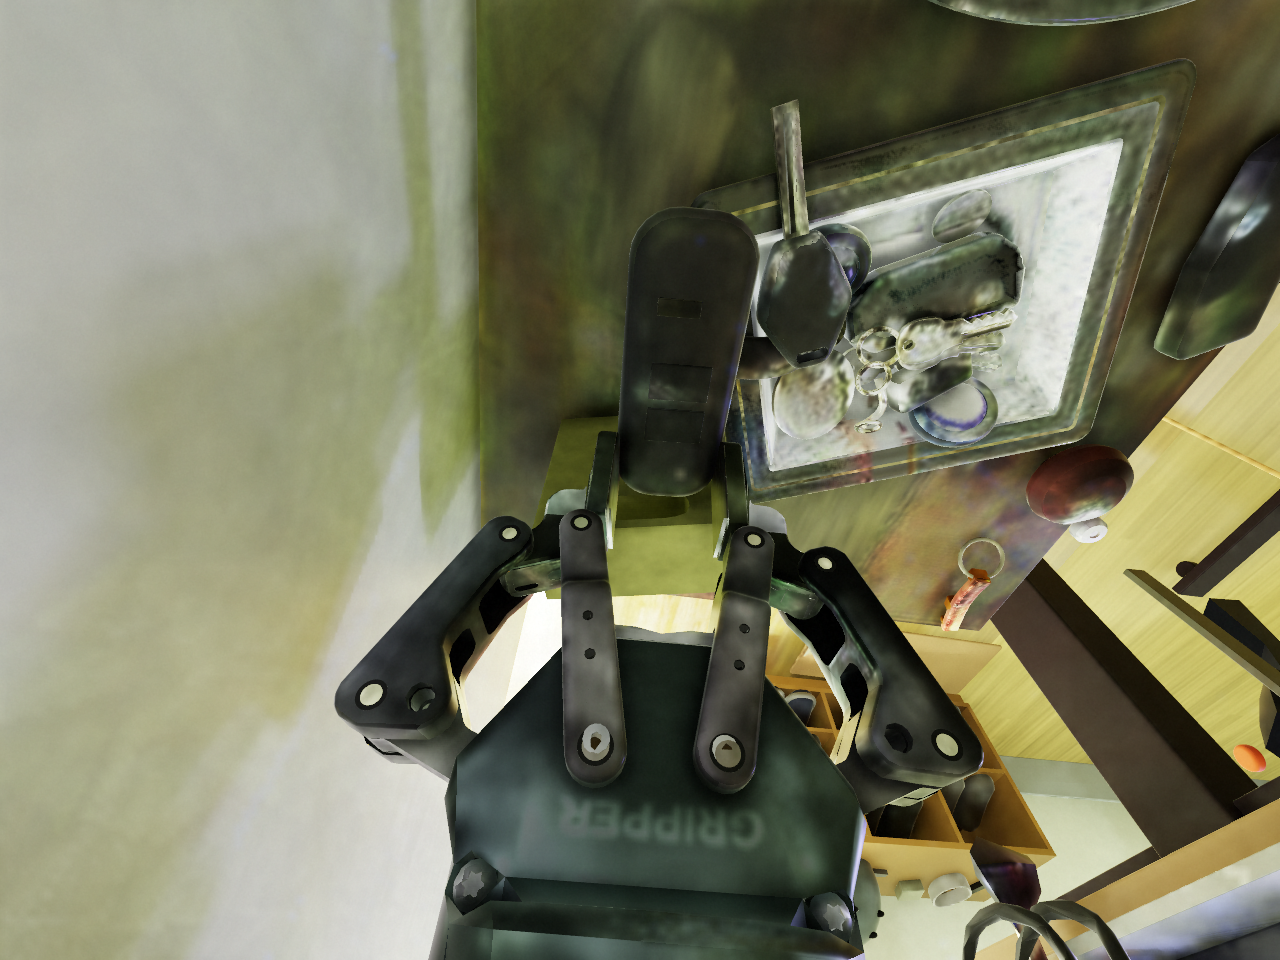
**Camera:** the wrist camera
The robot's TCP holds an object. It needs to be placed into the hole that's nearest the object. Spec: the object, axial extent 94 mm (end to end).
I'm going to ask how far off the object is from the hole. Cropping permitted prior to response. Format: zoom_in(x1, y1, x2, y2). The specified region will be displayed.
zoom_in(470, 130, 930, 590)
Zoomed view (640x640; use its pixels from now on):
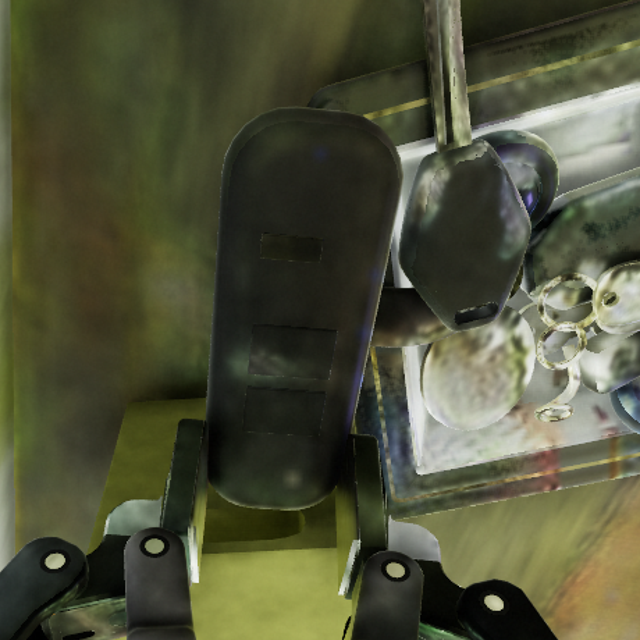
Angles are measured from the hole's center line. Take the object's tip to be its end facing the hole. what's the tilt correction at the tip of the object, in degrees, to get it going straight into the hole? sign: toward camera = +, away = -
+2°
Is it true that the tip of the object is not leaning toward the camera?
Yes
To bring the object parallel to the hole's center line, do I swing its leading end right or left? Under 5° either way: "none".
right
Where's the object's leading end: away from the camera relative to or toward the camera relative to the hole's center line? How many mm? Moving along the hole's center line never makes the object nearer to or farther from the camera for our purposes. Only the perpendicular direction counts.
toward, 0.9 mm
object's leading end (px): [267, 502]
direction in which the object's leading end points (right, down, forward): [-0.08, 0.80, 0.59]
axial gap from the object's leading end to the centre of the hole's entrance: 7.3 mm
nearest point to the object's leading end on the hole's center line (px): [234, 502]
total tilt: 8°
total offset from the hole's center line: 9.1 mm
